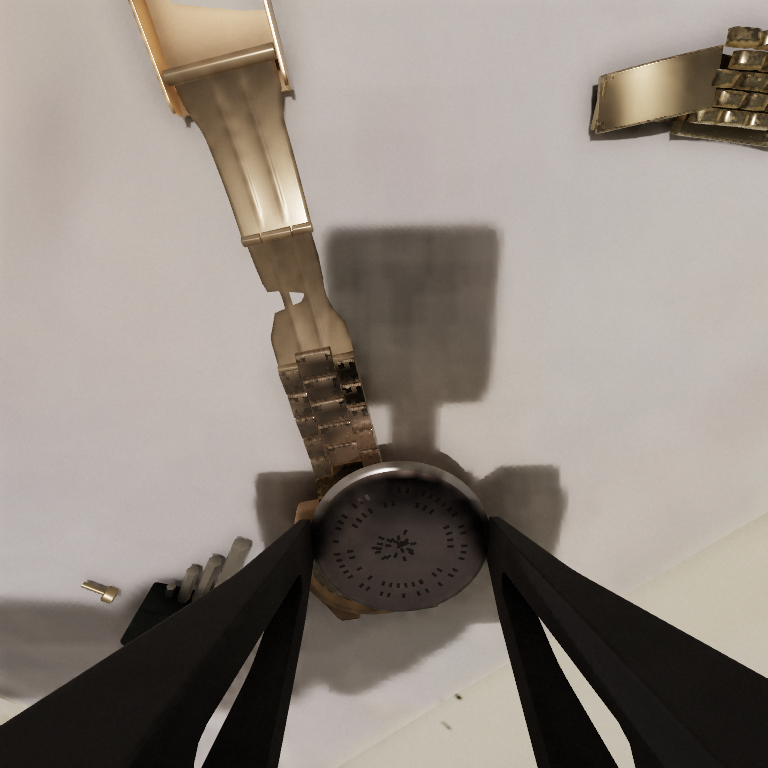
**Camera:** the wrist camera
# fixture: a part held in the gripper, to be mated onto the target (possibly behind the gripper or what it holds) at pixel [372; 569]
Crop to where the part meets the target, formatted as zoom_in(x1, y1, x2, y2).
zoom_in(280, 320, 680, 720)
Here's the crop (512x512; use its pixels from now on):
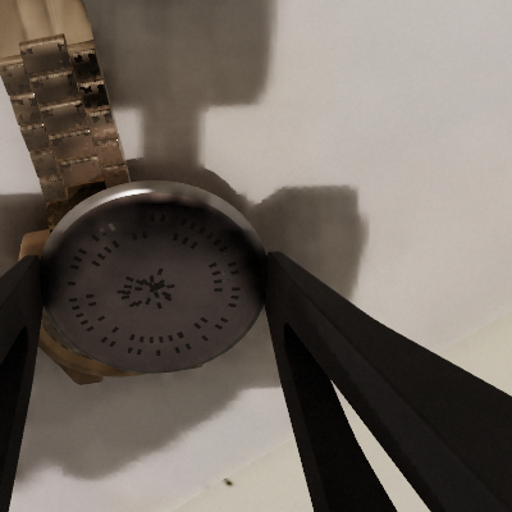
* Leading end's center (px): (153, 280)
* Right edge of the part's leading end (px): (267, 279)
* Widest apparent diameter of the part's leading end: 228 px
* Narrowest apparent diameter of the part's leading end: 188 px
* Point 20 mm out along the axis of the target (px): (116, 395)
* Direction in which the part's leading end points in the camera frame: [0.01, -0.30, 0.95]
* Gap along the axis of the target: 9.9 mm
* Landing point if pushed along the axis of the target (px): (151, 248)
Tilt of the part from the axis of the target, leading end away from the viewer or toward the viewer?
Away
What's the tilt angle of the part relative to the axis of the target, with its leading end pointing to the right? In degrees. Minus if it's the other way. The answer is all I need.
1
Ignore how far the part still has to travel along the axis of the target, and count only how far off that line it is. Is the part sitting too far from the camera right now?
No
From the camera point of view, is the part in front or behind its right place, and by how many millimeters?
In front, 25.4 mm
